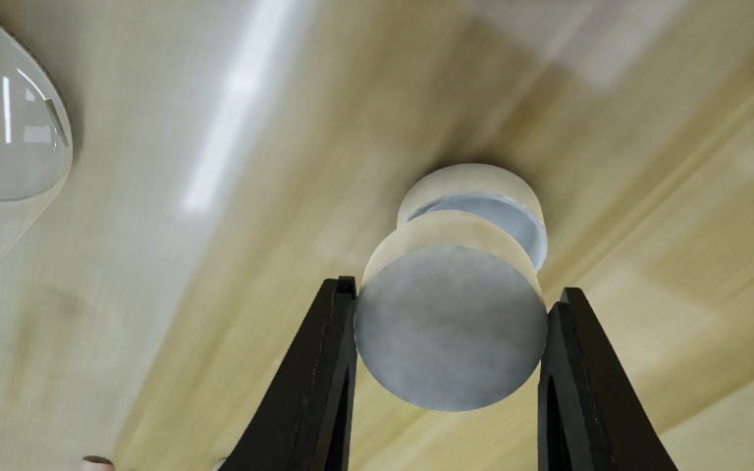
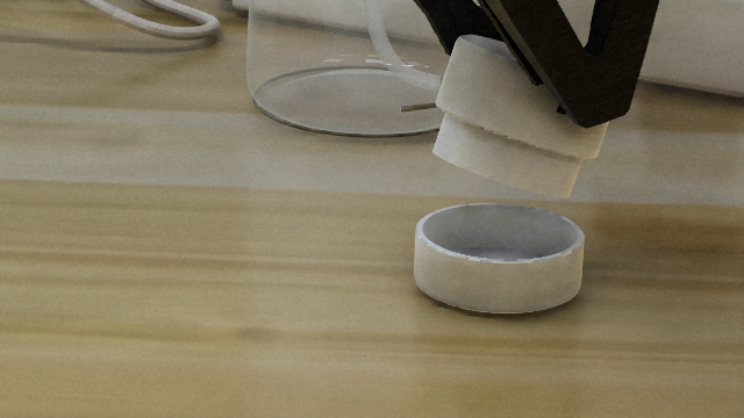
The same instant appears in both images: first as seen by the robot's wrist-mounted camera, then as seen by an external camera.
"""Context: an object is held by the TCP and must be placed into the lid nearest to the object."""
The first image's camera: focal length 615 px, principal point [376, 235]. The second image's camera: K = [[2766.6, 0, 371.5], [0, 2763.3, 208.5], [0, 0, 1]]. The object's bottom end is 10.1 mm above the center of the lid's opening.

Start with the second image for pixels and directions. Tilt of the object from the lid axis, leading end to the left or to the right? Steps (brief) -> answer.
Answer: Leading end at [500, 173]
10 mm back along its center line: [517, 126]
If it were straight, that would be at [503, 126]
The difference has a component of 13.5 px to the right
At about 5.03 px/mm, that's 13.5 / 5.03 = 2.7 mm
Its tail end leans asin(2.7 / 10) = 16° that way, so its leading end points to the left
Final answer: Left
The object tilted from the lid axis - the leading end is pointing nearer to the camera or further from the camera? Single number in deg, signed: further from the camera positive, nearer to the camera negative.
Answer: -13
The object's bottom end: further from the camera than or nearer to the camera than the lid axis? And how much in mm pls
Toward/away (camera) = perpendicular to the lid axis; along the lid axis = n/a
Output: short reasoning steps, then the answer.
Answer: The second image: leading end at [500, 173], lid at [499, 231]
The first image: leading end at [448, 275], lid at [470, 252]
Let g be the gap along the axis, d the offset away from the second image's camera, and s the offset to the right in the second image
s ≈ -0.4 mm
In the second image it looks 11.5 mm out along the axis: 0.94 g + 0.35 d = 11.5
In the first image it looks -4.8 mm across the axis (right is positive): -0.78 d + 0.62 s = -4.8
Solving: g = 10.1 mm, d = 5.8 mm
Final answer: 5.8 mm further
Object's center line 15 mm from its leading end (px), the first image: [448, 309]
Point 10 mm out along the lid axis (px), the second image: [502, 184]
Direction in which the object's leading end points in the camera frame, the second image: [-0.31, 0.94, 0.14]
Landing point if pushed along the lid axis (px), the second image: [498, 221]
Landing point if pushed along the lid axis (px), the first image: [447, 242]
